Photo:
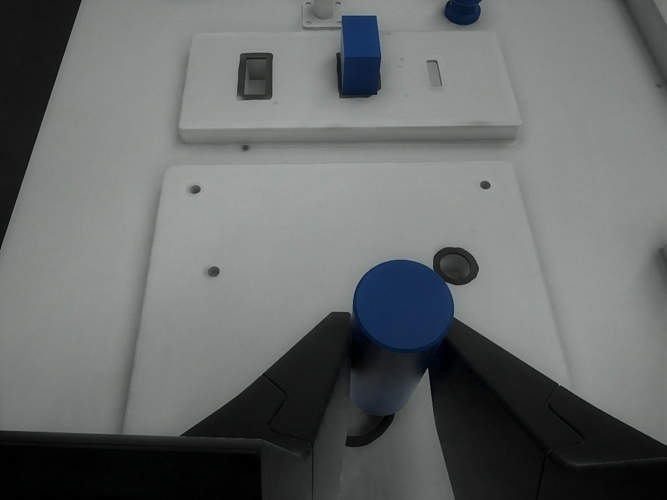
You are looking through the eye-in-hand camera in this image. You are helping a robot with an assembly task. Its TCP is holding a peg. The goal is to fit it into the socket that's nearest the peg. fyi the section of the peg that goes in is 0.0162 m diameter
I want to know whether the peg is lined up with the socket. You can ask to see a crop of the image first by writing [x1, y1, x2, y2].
[230, 220, 510, 500]
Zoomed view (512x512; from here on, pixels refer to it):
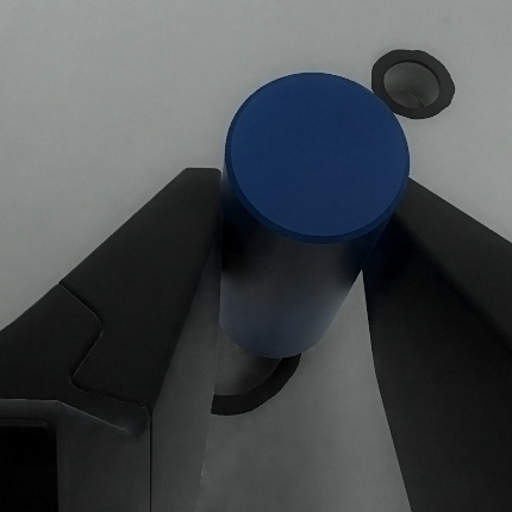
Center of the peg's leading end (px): [273, 295]
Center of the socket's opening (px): [223, 330]
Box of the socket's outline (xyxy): [160, 270, 286, 395]
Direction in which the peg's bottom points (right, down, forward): [0.00, 0.46, 0.89]
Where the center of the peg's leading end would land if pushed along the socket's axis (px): [268, 313]

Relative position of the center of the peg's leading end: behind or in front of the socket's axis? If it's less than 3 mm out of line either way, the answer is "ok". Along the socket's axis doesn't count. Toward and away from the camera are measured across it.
Behind

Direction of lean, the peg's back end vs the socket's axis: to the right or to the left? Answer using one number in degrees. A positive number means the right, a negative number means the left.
0

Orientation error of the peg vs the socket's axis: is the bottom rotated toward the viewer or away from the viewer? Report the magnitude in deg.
4 degrees away

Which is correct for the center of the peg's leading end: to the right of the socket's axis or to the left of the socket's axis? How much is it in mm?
5.5 mm right

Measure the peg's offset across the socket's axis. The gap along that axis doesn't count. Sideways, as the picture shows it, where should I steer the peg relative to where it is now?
Further left
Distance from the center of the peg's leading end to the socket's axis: 6.8 mm
